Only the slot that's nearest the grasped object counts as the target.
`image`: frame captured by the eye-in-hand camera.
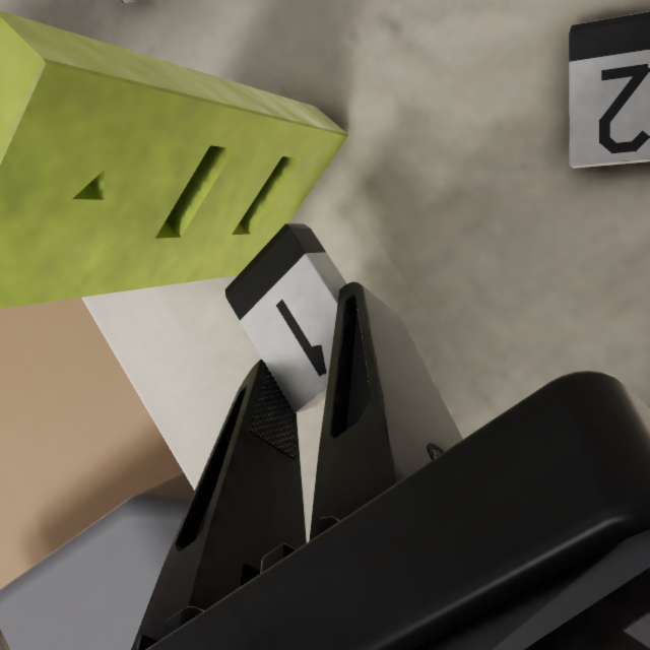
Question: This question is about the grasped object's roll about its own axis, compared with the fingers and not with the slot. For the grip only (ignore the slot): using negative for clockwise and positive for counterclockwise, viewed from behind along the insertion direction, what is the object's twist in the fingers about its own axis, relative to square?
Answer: 7°
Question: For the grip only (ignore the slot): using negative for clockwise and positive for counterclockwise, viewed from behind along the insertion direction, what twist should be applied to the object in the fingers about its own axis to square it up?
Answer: -7°
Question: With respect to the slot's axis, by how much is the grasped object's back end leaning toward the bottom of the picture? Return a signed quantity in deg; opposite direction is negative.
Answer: +13
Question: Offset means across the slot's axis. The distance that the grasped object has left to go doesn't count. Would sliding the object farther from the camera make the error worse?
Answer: No
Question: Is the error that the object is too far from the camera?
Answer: No
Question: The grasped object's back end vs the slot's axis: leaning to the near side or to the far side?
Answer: near side
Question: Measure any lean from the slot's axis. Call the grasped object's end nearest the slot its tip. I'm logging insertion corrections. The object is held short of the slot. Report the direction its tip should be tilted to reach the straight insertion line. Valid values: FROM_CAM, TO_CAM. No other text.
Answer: TO_CAM
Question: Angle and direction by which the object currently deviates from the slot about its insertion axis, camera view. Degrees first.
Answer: 6° counterclockwise
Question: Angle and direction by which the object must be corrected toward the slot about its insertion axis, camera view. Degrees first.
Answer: 6° clockwise
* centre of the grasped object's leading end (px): (263, 257)
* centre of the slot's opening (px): (194, 194)
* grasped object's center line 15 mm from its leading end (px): (295, 308)
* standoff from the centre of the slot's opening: 26 mm
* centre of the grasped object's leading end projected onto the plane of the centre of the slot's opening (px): (191, 188)
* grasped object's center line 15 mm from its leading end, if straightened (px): (306, 299)
